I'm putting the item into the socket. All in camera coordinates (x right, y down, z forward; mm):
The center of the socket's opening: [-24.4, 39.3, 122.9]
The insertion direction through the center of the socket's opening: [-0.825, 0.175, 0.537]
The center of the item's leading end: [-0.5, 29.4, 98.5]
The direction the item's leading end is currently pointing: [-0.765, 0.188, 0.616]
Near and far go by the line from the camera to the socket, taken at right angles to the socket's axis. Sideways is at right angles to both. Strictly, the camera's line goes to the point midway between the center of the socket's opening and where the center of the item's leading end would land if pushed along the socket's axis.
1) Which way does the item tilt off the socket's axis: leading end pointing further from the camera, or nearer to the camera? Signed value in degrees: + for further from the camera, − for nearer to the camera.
6
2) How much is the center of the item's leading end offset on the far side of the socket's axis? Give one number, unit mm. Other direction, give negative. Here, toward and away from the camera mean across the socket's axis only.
-8.2
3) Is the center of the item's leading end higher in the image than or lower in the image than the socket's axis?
higher
